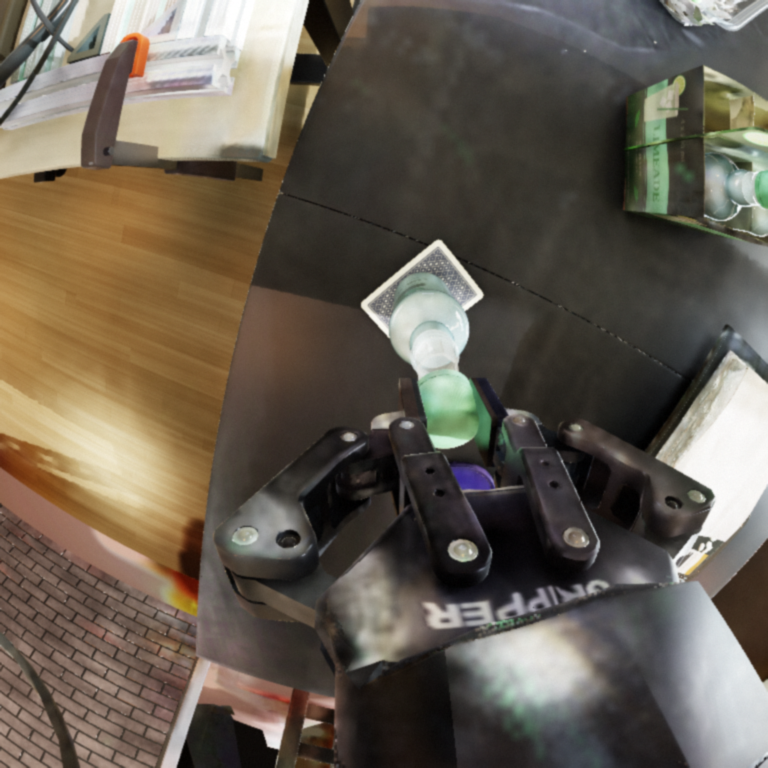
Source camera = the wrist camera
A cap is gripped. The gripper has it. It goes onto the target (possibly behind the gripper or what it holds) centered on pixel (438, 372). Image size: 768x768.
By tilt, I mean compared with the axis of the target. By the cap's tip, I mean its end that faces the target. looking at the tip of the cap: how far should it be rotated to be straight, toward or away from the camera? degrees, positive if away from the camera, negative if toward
+19°

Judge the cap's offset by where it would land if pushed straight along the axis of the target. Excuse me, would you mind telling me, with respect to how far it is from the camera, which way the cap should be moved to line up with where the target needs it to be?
Nearer the camera
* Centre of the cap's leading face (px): (441, 390)
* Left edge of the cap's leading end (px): (413, 396)
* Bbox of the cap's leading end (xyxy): [413, 368, 469, 410]
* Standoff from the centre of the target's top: 0.0154 m
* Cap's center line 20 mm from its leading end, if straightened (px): (446, 412)
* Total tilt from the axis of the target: 19°
